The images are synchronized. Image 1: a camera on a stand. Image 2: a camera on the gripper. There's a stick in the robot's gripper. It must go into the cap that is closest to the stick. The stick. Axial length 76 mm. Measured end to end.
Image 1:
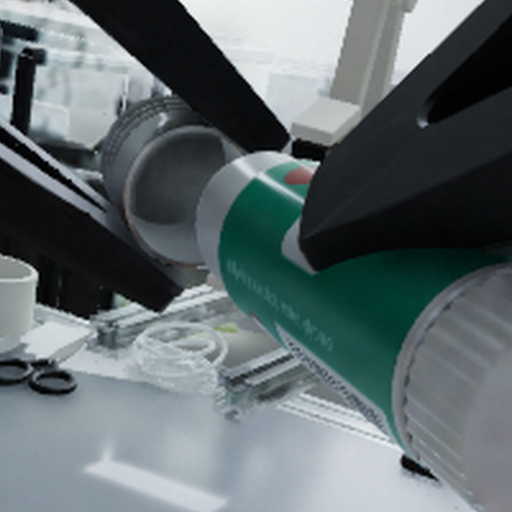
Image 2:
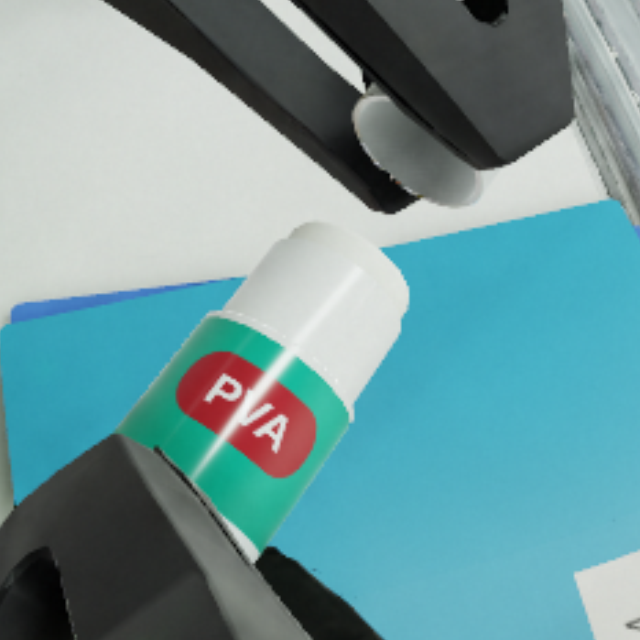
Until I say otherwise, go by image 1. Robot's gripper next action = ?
Tilt the stick's tail end 4 degrees to the left and 3 degrees toward the bottom of the picture, pivoting on its leading end. Move the stick 3.7 mm to the left and 2.1 mm toward the bottom of the picture. Then slide it straight in.

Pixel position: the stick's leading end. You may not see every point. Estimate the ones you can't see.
[253, 218]

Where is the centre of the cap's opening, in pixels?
[194, 198]

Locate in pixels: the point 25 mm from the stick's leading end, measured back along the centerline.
[327, 267]

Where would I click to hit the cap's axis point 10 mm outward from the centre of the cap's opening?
[210, 219]

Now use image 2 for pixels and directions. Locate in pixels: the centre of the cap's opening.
[416, 153]

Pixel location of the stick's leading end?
[352, 266]

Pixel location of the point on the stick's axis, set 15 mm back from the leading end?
[279, 367]

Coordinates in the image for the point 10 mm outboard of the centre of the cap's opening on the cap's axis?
[371, 209]

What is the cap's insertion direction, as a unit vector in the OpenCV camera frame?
[0.62, -0.72, 0.32]

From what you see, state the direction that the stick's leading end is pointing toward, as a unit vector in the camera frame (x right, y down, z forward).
[0.57, -0.71, 0.40]

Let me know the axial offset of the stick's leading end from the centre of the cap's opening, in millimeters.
18.8

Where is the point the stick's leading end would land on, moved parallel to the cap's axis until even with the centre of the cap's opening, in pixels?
[439, 153]

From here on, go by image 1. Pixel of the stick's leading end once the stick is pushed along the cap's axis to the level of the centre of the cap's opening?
[219, 180]

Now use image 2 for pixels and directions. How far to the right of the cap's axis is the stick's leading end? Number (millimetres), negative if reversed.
+2.4

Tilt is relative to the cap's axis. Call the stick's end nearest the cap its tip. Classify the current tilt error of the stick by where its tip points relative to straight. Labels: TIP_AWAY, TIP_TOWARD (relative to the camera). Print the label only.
TIP_AWAY

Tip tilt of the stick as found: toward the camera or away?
As found, the tip is tilted 5° away from the camera.
